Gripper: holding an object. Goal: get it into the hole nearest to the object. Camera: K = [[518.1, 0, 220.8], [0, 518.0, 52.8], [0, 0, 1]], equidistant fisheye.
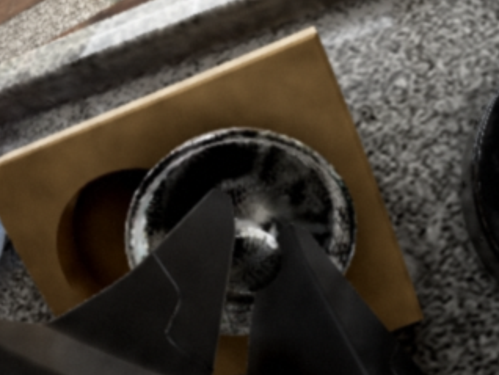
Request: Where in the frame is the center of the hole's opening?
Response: [150, 262]
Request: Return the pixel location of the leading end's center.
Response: [239, 226]
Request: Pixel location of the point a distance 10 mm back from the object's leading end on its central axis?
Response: [243, 248]
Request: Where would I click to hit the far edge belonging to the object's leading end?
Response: [207, 308]
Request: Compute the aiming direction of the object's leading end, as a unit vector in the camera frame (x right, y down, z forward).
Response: [-0.04, -0.10, 0.99]
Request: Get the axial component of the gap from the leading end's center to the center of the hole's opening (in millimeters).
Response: 4.9
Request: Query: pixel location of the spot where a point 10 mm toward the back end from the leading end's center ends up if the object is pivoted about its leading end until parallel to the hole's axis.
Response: [234, 249]
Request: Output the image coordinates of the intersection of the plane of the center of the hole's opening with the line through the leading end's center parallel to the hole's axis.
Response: [241, 216]
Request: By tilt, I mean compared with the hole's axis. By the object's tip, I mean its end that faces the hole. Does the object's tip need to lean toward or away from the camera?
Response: It needs to lean toward the camera.
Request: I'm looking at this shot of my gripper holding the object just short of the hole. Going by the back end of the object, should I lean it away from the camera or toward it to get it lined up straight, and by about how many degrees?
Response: Away from the camera, 4°
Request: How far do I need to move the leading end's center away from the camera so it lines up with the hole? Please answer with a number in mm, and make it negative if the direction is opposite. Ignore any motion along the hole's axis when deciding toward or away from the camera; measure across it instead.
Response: +19.4
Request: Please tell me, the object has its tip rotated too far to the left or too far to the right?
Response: Too far to the left.
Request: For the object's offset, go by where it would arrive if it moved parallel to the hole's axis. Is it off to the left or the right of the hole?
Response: right
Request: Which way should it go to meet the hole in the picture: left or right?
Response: Left
